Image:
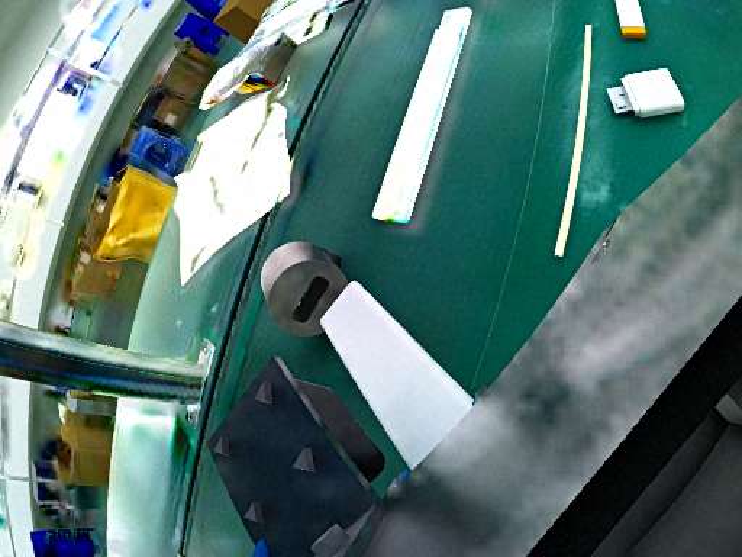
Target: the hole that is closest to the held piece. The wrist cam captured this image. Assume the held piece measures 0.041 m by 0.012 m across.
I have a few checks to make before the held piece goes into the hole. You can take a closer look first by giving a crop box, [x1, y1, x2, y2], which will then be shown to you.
[190, 180, 470, 460]
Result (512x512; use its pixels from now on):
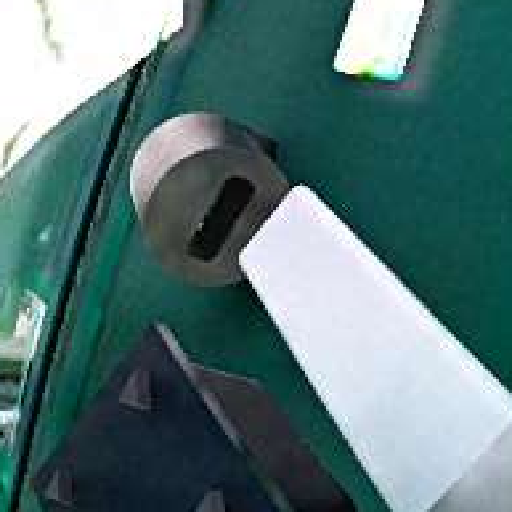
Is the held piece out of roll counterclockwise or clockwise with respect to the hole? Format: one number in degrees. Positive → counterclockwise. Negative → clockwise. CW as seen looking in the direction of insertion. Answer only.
-8.5
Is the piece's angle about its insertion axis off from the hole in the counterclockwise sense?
No.
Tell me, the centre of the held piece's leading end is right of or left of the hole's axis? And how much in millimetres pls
Right, 14.0 mm
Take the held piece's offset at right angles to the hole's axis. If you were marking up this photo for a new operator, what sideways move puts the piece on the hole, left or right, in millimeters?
Left, 14.0 mm
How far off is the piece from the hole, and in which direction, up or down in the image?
12.5 mm up
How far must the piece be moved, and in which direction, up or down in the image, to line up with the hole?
12.5 mm down
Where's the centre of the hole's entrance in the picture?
(220, 219)
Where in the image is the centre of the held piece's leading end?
(277, 229)
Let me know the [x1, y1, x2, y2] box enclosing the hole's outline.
[187, 176, 254, 260]
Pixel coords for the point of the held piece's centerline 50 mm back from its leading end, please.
(323, 289)
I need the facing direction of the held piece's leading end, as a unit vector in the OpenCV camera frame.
[-0.38, -0.35, 0.86]
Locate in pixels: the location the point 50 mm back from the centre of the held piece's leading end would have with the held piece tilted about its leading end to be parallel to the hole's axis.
(324, 293)
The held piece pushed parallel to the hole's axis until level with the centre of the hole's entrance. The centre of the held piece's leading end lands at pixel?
(248, 189)
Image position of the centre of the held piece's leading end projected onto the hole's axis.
(245, 262)
